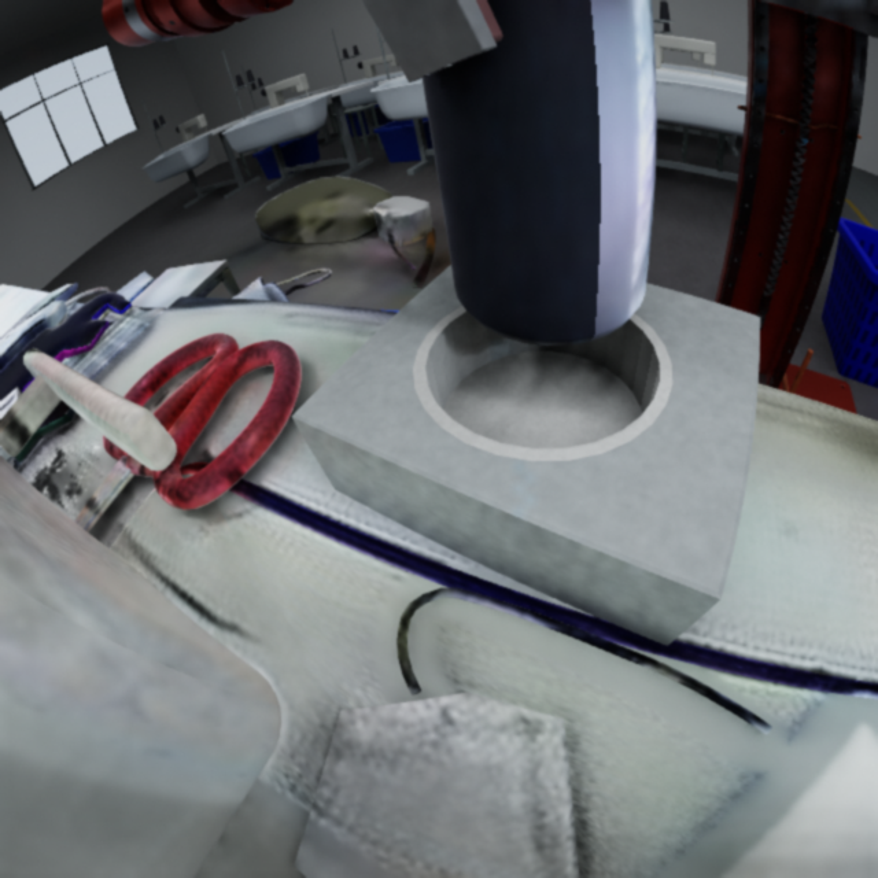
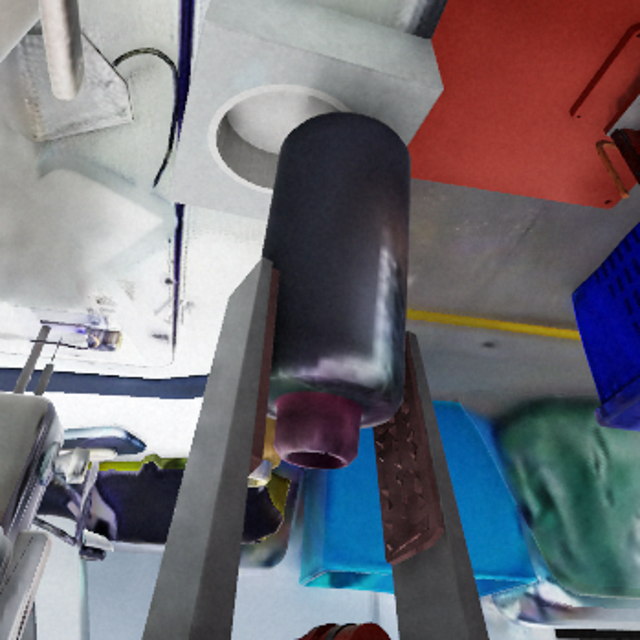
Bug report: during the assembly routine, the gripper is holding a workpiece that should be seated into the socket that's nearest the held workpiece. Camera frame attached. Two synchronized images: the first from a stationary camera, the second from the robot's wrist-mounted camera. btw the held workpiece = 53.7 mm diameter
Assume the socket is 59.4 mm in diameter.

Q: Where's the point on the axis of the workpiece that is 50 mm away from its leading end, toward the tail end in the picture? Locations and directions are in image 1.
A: (541, 114)

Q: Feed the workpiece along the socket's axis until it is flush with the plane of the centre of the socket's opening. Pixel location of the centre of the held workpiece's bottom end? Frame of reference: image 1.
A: (550, 302)

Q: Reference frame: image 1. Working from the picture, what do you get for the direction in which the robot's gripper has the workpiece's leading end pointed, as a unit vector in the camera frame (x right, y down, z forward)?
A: [0.18, 0.57, 0.80]

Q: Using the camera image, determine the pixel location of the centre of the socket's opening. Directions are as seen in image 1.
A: (543, 355)

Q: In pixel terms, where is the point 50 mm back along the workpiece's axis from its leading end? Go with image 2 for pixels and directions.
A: (335, 263)

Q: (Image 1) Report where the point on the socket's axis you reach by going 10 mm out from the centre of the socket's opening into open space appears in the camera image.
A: (542, 322)

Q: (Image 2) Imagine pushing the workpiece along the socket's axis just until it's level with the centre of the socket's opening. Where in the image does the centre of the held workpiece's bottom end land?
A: (345, 147)

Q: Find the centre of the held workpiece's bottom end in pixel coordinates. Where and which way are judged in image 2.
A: (345, 156)

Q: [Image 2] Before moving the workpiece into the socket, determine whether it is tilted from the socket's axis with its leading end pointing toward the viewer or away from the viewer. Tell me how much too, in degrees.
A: Toward, 0.6 degrees

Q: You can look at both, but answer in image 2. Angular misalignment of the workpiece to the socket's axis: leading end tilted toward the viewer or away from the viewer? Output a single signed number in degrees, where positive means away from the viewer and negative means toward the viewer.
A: -0.6

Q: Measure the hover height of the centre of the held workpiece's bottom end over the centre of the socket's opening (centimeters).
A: 0.5 cm

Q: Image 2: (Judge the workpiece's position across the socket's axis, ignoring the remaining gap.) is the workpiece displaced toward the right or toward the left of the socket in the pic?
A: toward the right

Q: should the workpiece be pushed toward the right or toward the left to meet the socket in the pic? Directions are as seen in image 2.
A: toward the left

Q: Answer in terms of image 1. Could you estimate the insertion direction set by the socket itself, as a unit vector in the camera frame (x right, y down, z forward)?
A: [0.16, 0.64, 0.75]

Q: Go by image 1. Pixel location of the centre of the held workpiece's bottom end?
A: (550, 286)

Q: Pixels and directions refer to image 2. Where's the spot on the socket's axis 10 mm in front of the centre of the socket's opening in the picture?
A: (284, 163)

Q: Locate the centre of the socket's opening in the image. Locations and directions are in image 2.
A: (286, 145)

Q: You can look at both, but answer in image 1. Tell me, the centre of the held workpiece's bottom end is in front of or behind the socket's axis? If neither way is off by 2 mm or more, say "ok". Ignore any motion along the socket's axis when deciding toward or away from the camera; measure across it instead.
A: Behind
